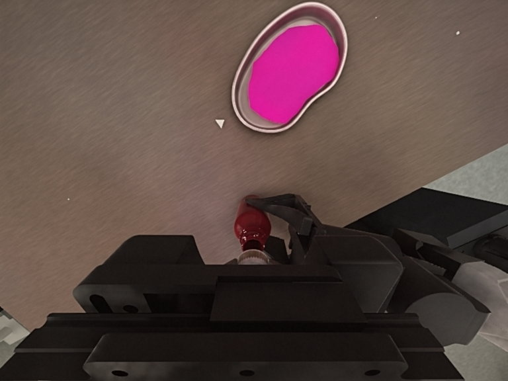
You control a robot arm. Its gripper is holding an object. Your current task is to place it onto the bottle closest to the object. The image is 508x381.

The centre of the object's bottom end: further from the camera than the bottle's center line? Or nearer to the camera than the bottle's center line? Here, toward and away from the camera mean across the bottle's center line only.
nearer
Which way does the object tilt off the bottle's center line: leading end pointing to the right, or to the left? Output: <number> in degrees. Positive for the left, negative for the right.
0
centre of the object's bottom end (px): [252, 262]
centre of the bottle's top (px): [252, 247]
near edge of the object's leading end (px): [252, 249]
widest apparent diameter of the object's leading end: 31 px
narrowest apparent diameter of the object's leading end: 25 px
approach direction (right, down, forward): [-0.02, -0.24, 0.97]
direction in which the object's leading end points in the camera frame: [-0.02, -0.32, 0.95]
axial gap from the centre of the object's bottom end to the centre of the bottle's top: 28 mm
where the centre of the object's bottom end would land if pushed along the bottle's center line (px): [252, 245]
